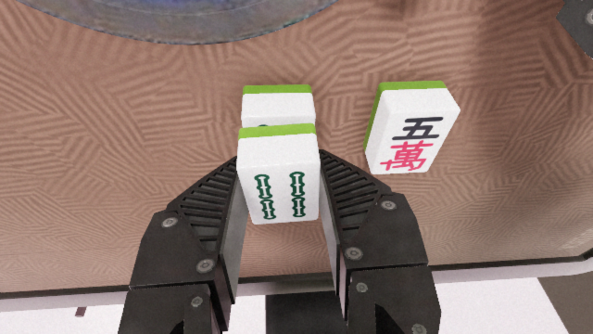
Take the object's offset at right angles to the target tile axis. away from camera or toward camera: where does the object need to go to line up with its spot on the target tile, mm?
toward camera, 2 mm

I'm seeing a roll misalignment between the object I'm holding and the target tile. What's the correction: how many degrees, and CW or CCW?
3.9° CW
